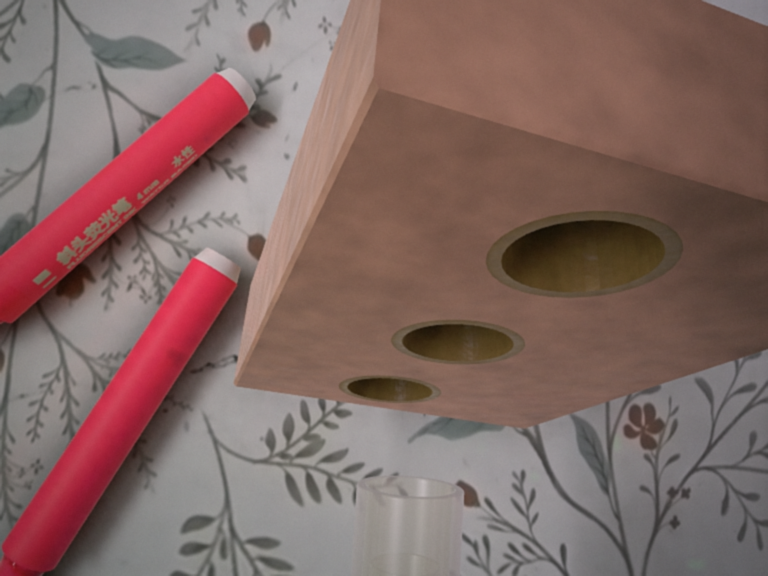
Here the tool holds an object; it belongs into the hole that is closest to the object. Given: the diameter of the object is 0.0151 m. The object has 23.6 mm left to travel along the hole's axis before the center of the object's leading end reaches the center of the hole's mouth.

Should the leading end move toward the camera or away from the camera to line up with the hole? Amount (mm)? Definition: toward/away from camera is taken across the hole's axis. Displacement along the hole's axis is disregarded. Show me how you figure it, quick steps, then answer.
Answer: Leading end at (410, 486), hole at (457, 344)
Gap along the axis ≈ 23.6 mm
Pushed straight in, it lands at (417, 330)
Its miss has a component of 12.6 px toward the camera
Scale that way ≈ 2.13 px/mm
Offset = 12.6 / 2.13 = 5.9 mm
So: 5.9 mm away
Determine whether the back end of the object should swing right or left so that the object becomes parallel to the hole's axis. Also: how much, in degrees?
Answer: 1 degree right
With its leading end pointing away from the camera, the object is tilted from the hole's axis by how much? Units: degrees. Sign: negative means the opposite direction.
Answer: -18
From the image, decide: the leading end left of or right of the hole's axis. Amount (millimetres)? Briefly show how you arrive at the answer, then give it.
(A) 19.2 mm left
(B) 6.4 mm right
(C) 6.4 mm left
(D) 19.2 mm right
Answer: Leading end at (410, 486), hole at (457, 344)
Gap along the axis ≈ 23.6 mm
Pushed straight in, it lands at (417, 330)
Its miss has a component of 39.9 px left
Scale that way ≈ 6.23 px/mm
Offset = 39.9 / 6.23 = 6.4 mm
So: C
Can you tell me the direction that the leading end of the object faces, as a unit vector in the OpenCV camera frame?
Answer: [0.06, -0.99, 0.11]
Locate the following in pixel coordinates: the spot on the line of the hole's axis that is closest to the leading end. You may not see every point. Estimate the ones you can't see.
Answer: (454, 493)
